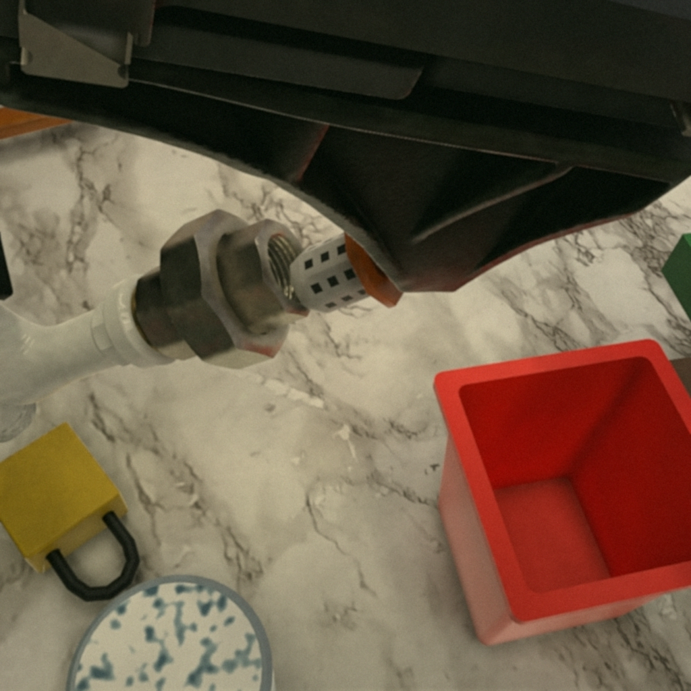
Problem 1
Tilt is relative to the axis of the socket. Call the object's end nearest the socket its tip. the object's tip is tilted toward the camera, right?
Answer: no

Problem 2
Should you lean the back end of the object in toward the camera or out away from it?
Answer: away

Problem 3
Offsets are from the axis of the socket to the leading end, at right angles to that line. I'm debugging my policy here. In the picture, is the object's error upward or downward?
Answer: Downward

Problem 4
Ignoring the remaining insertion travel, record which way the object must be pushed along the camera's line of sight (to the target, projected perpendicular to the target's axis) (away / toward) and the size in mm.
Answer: Toward, 3.8 mm

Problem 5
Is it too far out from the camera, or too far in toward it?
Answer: Too far out from the camera, 3.8 mm.

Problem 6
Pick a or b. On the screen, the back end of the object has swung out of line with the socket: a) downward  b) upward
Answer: b
